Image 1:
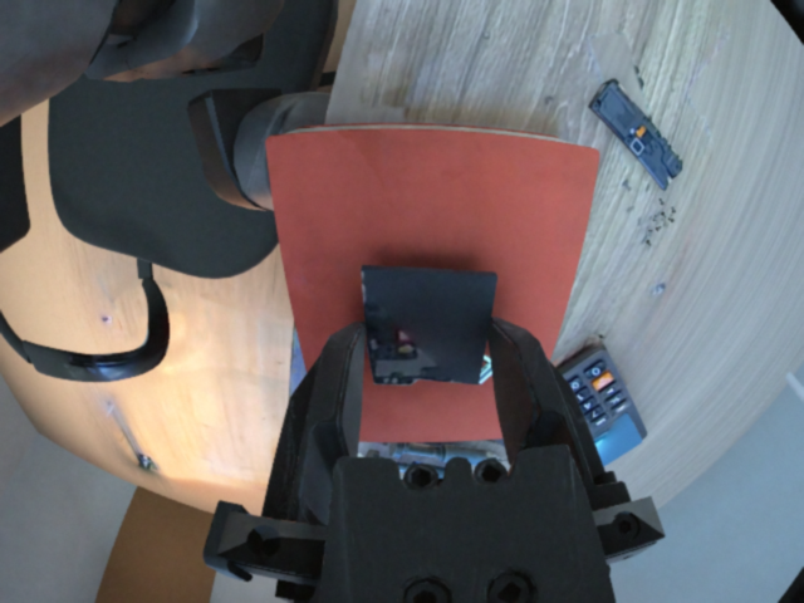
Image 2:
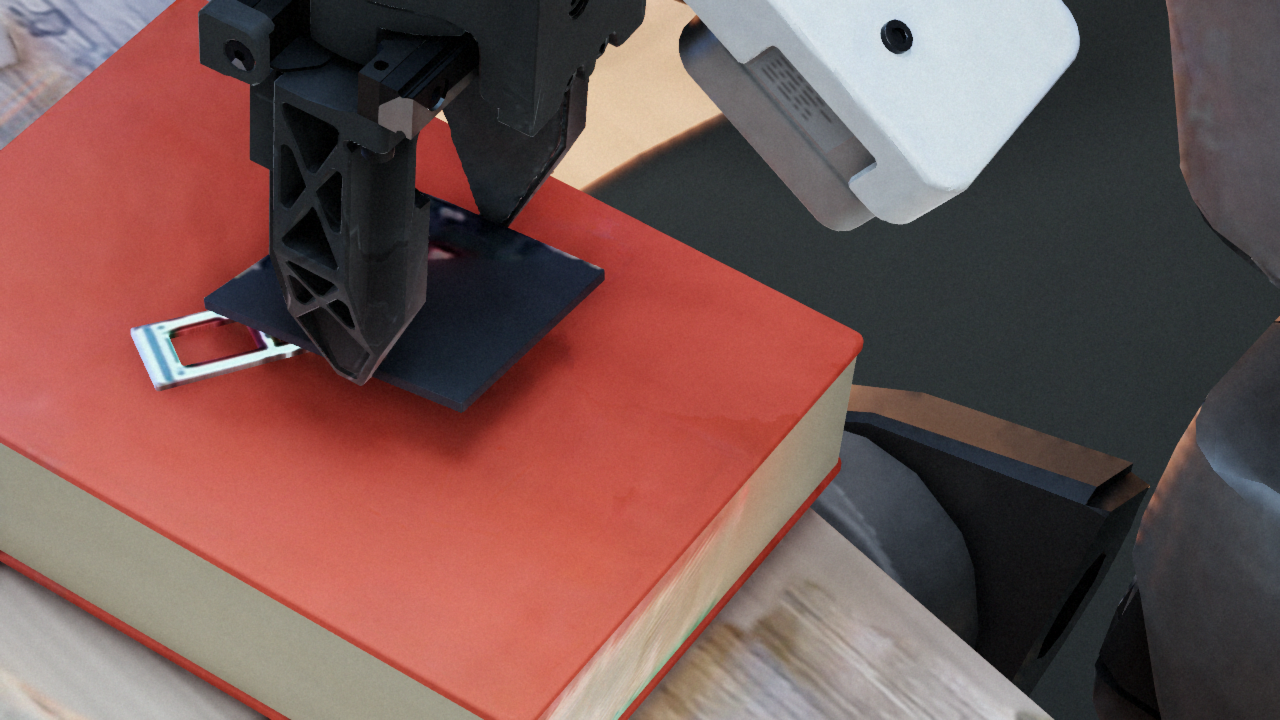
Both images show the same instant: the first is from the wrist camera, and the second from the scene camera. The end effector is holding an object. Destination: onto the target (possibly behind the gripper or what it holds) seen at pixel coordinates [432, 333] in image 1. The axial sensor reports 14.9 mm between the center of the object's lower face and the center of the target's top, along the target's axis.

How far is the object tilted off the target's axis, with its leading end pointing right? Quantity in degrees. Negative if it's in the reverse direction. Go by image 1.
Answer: 1

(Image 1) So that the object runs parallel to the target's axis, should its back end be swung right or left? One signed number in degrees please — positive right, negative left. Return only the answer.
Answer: 1

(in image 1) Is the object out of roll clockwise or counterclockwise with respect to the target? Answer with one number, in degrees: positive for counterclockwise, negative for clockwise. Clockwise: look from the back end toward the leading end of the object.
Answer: -1

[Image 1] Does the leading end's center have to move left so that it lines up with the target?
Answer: no

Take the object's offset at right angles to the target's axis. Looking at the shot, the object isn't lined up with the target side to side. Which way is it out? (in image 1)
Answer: Left

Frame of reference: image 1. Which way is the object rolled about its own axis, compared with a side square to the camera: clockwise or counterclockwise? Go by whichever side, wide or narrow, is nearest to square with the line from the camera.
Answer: clockwise

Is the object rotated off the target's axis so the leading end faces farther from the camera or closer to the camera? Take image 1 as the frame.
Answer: closer

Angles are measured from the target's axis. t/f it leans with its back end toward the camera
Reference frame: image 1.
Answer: false

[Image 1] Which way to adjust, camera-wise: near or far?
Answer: Far.
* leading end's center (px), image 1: [429, 332]
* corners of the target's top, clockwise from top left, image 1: [263, 136], [602, 145], [521, 437], [323, 441]
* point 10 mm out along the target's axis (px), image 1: [434, 349]
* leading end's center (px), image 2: [405, 293]
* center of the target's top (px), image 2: [341, 328]
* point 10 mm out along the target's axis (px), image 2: [342, 292]
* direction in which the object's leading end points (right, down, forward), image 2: [0.02, 0.72, 0.70]
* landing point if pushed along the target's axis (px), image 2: [402, 347]
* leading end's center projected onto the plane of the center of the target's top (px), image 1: [426, 309]

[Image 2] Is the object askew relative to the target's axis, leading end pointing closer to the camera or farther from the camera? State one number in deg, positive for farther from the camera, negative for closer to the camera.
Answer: -4

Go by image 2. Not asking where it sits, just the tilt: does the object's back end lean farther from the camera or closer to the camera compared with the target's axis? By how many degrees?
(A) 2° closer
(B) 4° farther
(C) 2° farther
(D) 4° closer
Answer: B
